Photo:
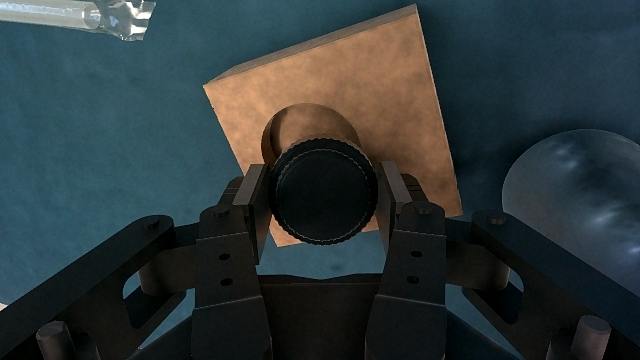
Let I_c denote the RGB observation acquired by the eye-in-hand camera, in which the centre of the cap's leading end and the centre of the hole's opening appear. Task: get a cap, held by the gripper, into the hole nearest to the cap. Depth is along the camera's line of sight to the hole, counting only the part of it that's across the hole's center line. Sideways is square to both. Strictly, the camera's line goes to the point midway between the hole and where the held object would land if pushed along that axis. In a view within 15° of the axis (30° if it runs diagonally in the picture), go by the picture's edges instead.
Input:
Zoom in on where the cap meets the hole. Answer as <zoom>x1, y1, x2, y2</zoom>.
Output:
<zoom>210, 0, 470, 260</zoom>
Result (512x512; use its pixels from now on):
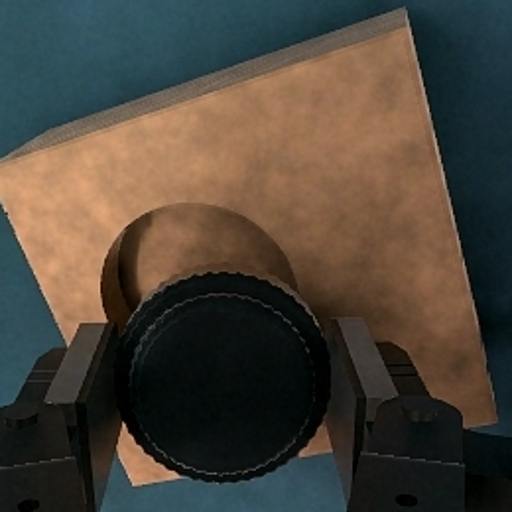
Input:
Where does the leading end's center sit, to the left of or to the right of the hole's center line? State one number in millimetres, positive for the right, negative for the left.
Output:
10.0
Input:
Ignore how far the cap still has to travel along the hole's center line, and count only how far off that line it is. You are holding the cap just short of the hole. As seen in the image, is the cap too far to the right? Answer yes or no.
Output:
Yes
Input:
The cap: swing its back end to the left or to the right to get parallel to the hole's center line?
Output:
Left
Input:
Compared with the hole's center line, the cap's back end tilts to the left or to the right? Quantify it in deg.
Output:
Right, 4°
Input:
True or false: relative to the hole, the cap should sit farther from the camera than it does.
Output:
False
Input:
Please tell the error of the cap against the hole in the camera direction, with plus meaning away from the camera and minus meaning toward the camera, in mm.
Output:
+6.0 mm
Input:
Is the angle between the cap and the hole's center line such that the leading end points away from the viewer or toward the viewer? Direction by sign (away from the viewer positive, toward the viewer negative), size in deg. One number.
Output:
18
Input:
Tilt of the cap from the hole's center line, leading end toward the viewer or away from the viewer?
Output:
Away
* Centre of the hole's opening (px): [197, 301]
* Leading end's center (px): [223, 362]
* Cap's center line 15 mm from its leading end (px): [223, 382]
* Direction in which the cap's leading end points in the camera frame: [0.01, -0.24, 0.97]
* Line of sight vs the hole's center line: 28°
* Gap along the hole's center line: 8.5 mm
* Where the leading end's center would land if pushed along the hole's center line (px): [230, 343]
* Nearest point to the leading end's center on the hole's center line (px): [188, 318]
